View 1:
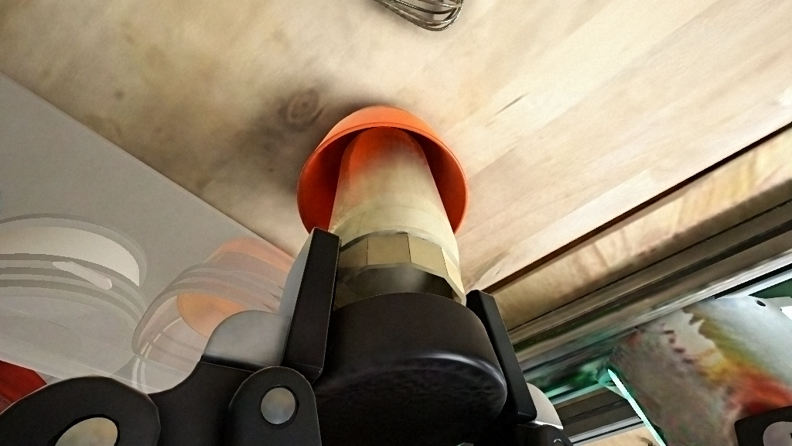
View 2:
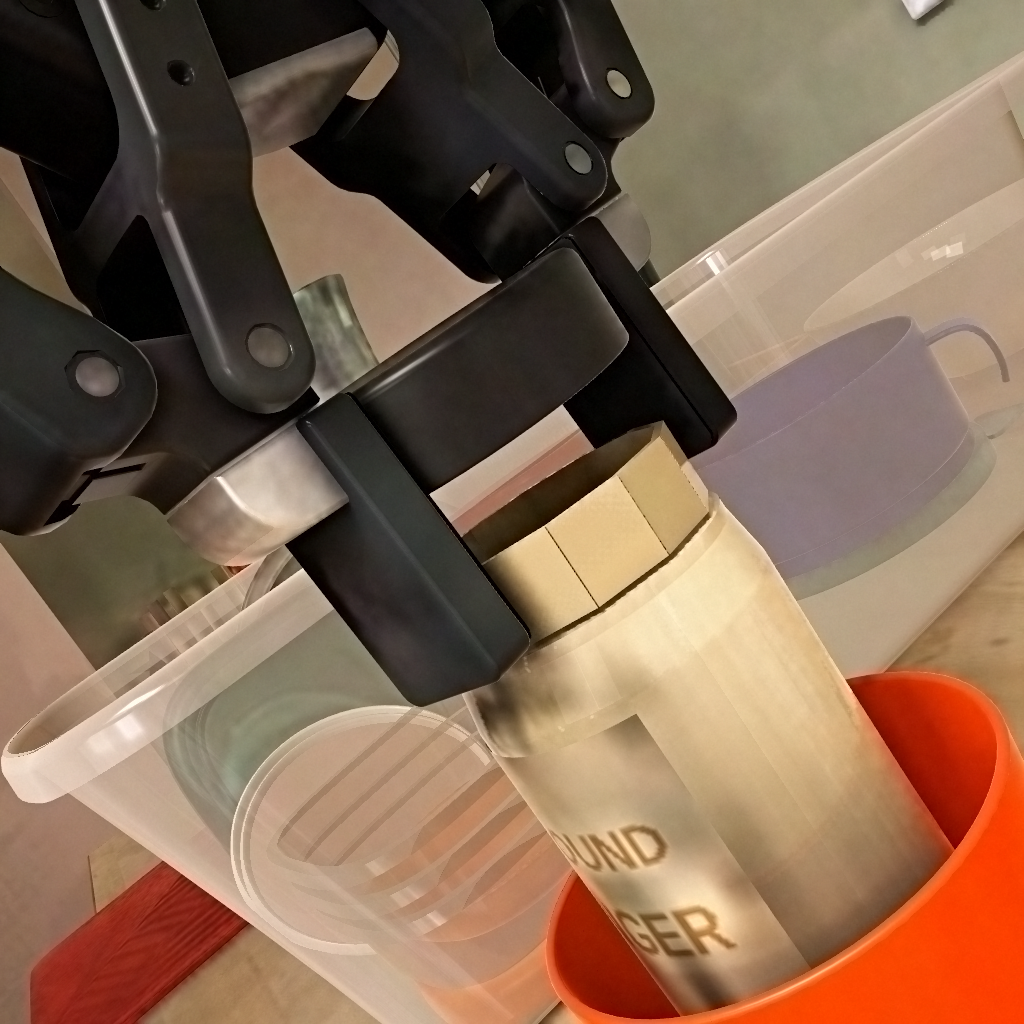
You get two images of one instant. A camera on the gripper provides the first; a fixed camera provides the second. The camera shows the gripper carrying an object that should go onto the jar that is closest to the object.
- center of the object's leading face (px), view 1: (394, 356)
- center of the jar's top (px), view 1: (393, 316)
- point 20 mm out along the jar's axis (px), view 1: (397, 386)
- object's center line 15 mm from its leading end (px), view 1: (400, 419)
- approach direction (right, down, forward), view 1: [-0.05, -0.57, 0.82]
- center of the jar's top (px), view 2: (531, 506)
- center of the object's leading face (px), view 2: (481, 436)
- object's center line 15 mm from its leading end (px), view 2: (418, 344)
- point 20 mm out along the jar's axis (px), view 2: (451, 385)
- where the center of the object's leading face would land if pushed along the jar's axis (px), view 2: (529, 507)
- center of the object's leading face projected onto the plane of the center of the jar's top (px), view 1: (392, 318)
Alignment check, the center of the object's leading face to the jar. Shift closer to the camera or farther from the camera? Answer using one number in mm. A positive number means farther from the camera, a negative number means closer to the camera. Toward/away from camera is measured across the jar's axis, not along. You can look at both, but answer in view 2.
-0.5
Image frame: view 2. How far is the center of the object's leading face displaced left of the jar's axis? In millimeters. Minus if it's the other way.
0.4
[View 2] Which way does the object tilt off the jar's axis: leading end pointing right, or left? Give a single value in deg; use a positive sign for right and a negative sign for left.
1
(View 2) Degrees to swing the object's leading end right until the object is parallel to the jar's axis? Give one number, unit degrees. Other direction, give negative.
-1
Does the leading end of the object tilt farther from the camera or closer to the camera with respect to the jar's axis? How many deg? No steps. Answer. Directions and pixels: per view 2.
farther, 3°
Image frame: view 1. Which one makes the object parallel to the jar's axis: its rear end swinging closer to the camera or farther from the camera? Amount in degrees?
0°
